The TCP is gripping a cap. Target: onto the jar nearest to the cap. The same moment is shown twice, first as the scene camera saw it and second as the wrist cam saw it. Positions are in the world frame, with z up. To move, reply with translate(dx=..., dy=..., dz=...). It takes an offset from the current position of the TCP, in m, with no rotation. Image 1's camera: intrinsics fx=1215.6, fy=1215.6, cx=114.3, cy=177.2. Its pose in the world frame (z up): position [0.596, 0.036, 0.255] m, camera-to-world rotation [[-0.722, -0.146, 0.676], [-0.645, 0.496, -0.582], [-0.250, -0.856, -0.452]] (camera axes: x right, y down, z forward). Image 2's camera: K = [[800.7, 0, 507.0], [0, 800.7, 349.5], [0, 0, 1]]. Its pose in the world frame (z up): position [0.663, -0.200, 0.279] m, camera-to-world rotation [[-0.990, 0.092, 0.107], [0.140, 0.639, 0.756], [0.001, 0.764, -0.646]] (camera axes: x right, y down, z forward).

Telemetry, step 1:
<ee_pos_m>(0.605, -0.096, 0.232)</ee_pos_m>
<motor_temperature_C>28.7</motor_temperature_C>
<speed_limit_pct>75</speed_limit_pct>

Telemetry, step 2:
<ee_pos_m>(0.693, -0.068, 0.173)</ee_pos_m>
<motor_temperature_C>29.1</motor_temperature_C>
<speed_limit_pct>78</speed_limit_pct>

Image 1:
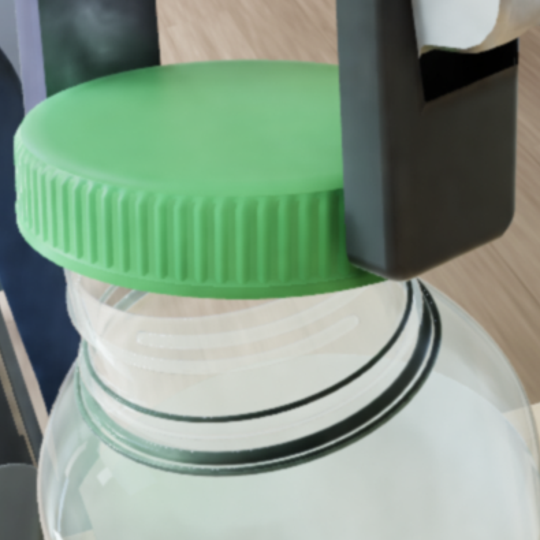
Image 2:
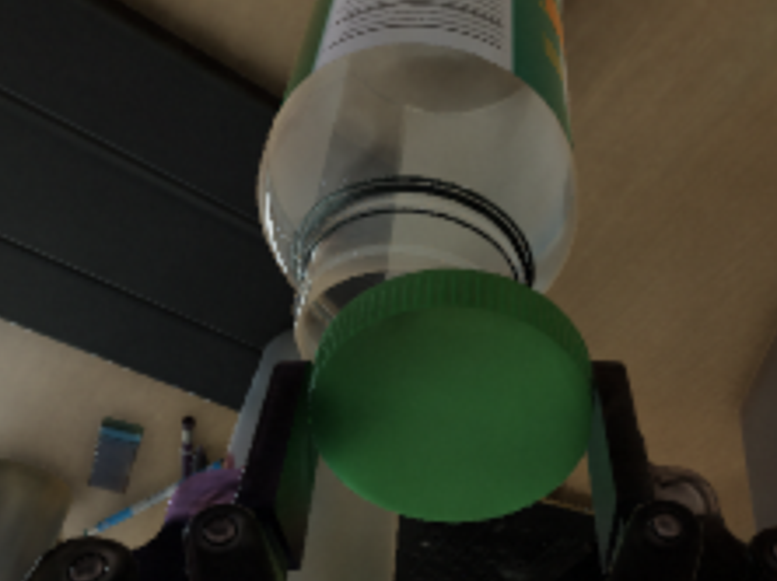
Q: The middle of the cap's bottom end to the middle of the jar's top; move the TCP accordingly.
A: translate(dx=0.010, dy=-0.006, dz=-0.009)
